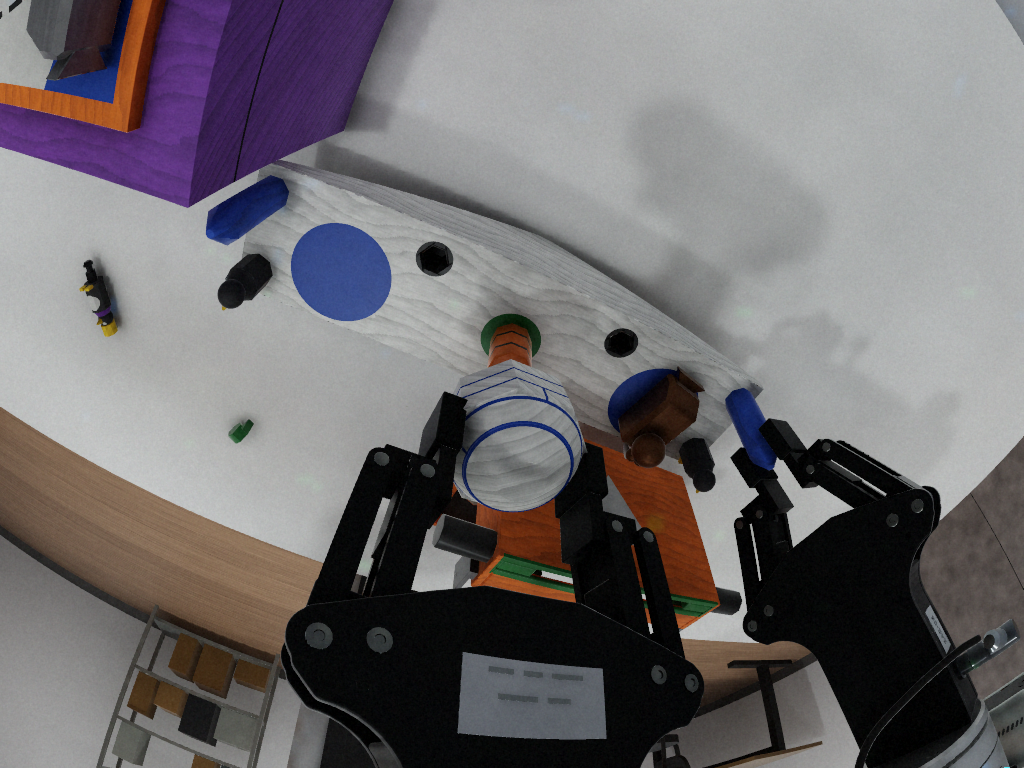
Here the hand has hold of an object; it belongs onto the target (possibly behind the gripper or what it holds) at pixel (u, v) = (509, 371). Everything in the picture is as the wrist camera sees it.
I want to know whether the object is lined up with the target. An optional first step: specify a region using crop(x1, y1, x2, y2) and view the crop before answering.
crop(330, 280, 640, 590)
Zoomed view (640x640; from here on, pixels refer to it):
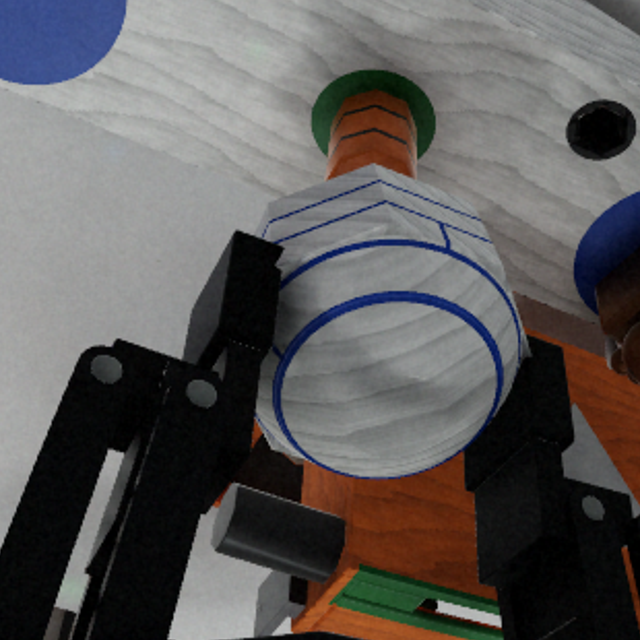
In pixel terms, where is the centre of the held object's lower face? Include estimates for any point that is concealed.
(366, 290)
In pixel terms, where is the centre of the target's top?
(370, 188)
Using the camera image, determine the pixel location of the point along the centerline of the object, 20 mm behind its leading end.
(383, 367)
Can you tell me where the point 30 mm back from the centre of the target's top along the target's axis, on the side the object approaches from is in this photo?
(363, 305)
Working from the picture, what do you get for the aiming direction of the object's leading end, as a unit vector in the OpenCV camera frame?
[-0.12, -0.44, 0.89]
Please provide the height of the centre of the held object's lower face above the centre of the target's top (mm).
30
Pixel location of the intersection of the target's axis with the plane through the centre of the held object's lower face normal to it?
(363, 305)
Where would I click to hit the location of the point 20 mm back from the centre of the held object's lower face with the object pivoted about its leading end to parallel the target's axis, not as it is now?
(360, 390)
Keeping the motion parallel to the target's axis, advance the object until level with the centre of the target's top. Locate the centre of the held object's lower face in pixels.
(372, 173)
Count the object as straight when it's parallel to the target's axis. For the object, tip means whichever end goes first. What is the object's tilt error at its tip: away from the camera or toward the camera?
The tip is off by 12° away from the camera.
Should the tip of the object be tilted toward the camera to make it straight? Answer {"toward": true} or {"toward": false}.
{"toward": true}
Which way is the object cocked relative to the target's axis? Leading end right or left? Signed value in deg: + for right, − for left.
-8
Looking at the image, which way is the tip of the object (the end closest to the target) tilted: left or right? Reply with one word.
left
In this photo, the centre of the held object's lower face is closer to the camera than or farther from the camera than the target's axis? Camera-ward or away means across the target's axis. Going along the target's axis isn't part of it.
Closer
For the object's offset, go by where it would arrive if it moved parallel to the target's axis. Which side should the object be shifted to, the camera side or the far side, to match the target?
The far side, 3 mm.
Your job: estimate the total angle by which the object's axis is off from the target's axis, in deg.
15
